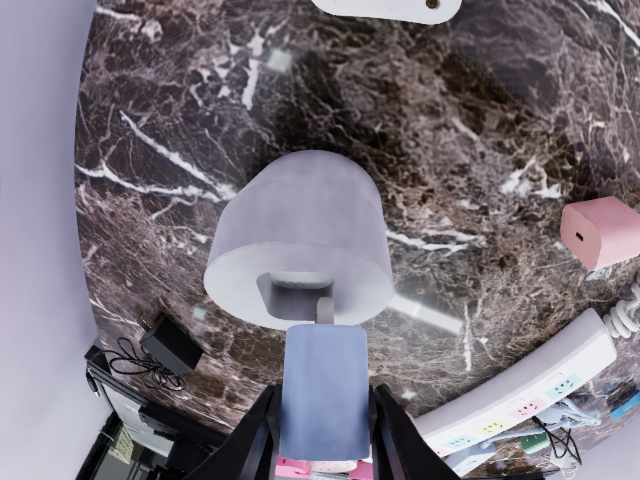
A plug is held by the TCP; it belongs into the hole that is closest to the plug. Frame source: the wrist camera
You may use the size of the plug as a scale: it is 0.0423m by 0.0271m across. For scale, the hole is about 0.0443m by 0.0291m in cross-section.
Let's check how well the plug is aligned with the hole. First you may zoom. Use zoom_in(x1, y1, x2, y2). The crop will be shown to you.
zoom_in(180, 200, 460, 480)
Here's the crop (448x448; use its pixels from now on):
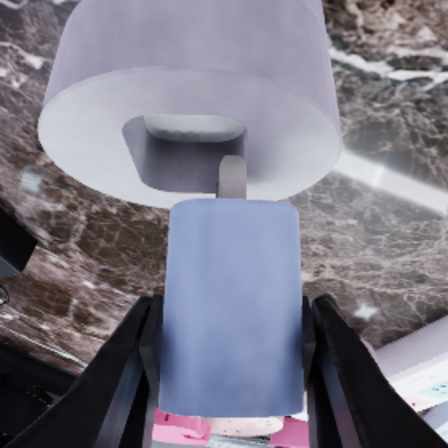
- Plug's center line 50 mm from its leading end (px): (226, 371)
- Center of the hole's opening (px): (188, 160)

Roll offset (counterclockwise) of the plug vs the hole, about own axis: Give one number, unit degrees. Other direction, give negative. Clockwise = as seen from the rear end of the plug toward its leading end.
-5
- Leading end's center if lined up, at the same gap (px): (188, 165)

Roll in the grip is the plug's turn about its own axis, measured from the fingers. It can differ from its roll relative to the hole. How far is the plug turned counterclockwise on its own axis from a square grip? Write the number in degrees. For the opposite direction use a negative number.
-5
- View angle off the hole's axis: 64 degrees
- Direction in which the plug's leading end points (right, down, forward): [0.02, -0.80, 0.59]
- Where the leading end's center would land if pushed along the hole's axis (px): (230, 161)
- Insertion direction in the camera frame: [0.01, -0.79, 0.61]
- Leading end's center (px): (230, 166)

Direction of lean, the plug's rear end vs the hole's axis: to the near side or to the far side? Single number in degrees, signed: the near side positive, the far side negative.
-1

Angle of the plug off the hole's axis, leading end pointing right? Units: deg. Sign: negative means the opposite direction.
1

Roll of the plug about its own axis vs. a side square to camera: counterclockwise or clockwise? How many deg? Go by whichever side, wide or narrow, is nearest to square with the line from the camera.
Clockwise, 5 degrees

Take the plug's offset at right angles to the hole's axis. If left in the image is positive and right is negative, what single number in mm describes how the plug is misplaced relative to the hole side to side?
-10.5 mm
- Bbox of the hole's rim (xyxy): [121, 114, 248, 193]
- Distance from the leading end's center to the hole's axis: 10.5 mm
